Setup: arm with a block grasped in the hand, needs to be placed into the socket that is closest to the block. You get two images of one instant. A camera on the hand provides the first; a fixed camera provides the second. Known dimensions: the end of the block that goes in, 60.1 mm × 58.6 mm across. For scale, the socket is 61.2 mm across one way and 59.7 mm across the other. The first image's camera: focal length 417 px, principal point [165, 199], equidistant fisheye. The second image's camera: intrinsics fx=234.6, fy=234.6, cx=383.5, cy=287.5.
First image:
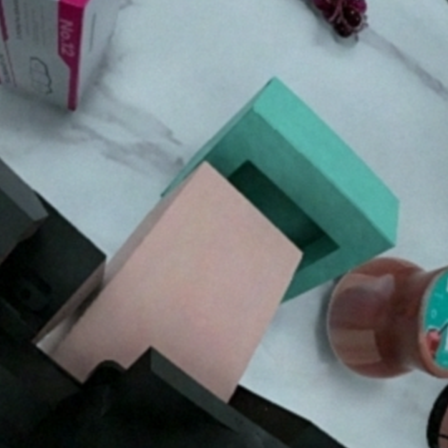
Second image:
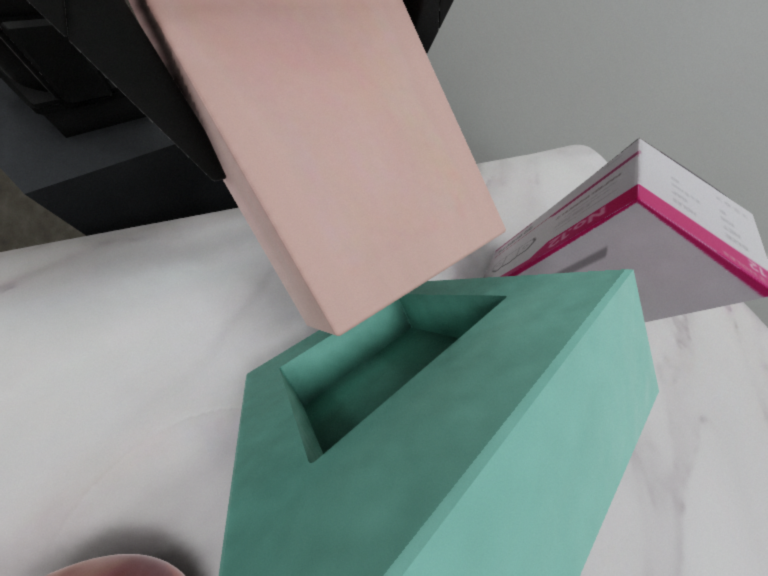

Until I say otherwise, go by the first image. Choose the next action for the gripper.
Swing the block's back end 2.4° right and 6.5° closer to the camera, pivoting on its leading end. Shift the block 15.9 mm right and 1.6 mm farther from the camera. Then guide it straight in.

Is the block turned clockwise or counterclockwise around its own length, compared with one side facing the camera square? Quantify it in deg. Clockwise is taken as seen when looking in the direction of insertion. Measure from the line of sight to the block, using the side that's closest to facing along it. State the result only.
Clockwise, 15.8°

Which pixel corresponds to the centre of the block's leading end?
[220, 230]

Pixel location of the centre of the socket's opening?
[256, 233]

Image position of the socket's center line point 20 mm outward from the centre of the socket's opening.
[243, 261]

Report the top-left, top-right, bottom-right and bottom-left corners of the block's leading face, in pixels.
[148, 211], [205, 159], [305, 253], [231, 284]

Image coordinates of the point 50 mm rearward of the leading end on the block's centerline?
[166, 313]

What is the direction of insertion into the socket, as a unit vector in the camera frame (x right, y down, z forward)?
[0.46, -0.59, 0.67]

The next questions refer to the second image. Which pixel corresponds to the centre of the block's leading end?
[390, 286]

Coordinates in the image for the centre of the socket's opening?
[374, 337]

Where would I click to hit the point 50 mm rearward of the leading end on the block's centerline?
[323, 159]

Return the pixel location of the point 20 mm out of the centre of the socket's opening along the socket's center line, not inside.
[347, 284]

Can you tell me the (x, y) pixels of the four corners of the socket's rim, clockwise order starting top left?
[279, 367], [396, 293], [508, 295], [308, 469]

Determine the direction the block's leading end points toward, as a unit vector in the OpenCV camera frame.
[0.47, 0.88, 0.10]

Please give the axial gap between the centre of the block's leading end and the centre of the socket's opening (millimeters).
11.2 mm

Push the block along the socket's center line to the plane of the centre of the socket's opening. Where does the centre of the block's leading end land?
[403, 313]

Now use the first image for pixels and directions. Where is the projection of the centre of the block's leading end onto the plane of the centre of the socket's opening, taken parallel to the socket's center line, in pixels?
[229, 216]

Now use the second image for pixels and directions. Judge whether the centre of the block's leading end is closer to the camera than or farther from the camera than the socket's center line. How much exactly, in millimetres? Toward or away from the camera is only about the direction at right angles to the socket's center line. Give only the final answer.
Farther, 9.4 mm

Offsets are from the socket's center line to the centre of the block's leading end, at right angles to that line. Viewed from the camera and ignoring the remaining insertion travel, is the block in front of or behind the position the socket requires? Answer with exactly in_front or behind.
behind

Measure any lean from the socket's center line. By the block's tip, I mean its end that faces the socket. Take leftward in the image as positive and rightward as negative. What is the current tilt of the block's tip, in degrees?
-2.5°

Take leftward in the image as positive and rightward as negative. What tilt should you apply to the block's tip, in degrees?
2.5°
